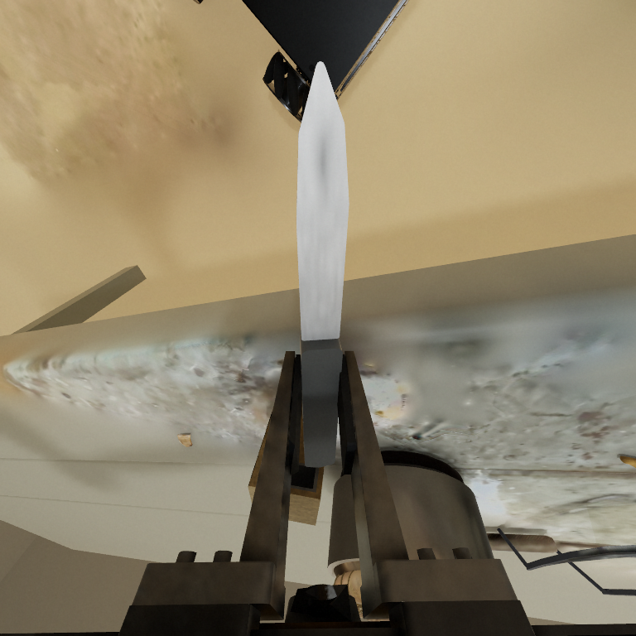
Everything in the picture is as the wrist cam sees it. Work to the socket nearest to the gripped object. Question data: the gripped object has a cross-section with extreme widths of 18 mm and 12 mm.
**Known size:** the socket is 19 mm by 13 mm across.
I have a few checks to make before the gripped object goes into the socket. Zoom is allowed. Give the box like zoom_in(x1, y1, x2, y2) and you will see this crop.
zoom_in(260, 390, 390, 520)
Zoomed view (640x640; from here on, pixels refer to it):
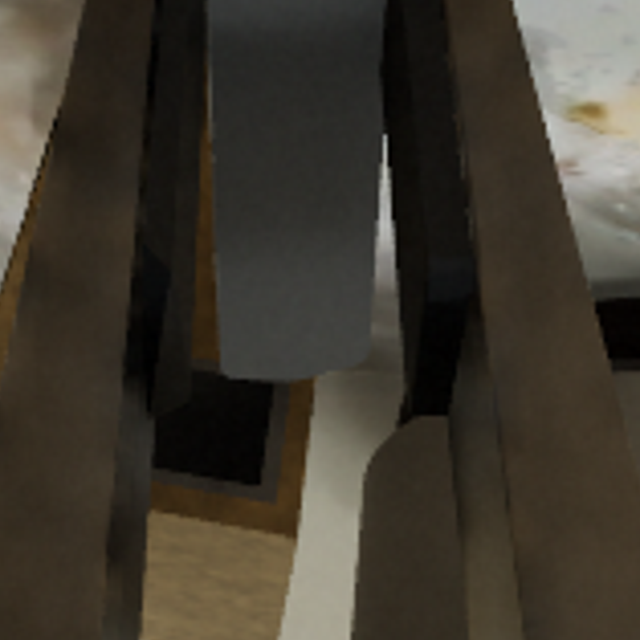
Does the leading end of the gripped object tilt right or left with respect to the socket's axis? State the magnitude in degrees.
3.6° right
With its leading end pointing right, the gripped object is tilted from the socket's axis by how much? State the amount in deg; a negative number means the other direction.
3.6
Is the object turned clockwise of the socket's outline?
No.
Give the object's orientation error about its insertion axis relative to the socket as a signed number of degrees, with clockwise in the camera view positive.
-13.9°
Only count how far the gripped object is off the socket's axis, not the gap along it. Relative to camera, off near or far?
Far
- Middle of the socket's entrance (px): [198, 421]
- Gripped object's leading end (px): [289, 330]
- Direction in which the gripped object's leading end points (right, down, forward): [0.00, 0.80, 0.60]
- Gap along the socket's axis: 23.0 mm
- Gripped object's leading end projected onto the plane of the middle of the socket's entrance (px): [278, 411]
